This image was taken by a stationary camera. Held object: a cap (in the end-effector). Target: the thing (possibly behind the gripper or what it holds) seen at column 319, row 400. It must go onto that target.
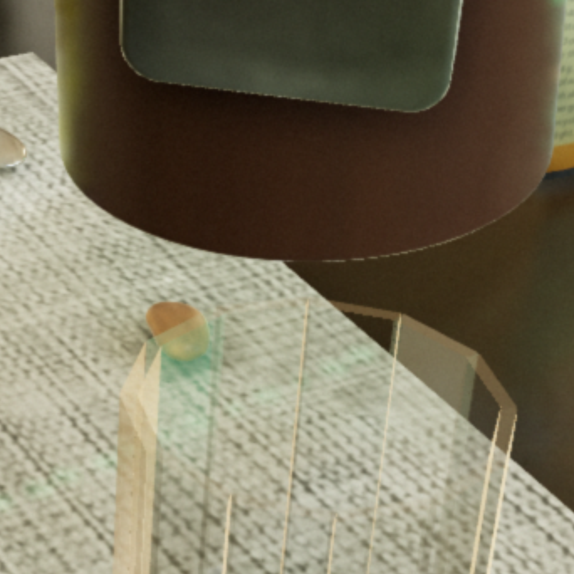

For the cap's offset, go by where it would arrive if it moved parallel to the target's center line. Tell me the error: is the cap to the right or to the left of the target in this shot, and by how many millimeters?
To the left, 3 millimeters
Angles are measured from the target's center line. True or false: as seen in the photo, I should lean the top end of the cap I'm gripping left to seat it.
False
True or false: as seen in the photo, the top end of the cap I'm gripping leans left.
True
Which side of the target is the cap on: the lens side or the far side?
the far side
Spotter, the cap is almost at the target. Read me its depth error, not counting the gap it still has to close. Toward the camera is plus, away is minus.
-4 mm
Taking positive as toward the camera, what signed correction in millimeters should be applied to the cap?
+4 mm
